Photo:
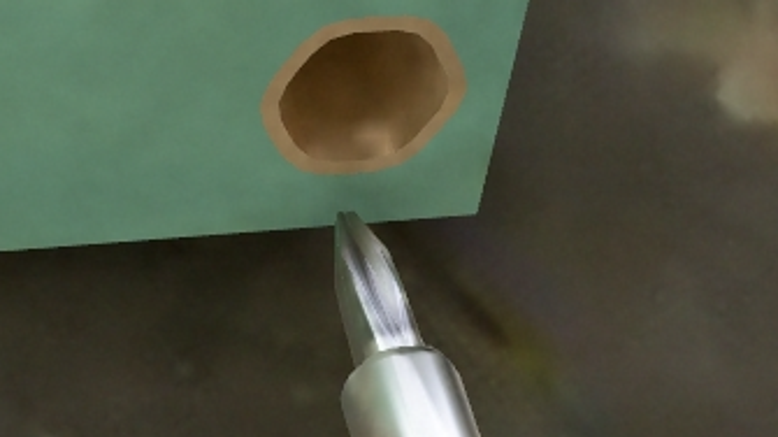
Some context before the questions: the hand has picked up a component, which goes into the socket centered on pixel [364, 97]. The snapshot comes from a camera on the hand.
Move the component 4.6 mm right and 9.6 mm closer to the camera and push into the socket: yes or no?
No. Tilt the component's tail end 3° closer to the camera, pivoting on its leading end. Then make that move, and guide it straight in.
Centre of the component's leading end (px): [343, 213]
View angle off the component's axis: 50°
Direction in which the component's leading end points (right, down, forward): [-0.21, -0.81, 0.55]
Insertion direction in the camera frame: [-0.19, -0.78, 0.60]
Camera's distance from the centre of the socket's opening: 17.6 cm
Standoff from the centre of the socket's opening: 2.3 mm
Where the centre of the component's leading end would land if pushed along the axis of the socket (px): [337, 194]
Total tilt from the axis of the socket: 3°
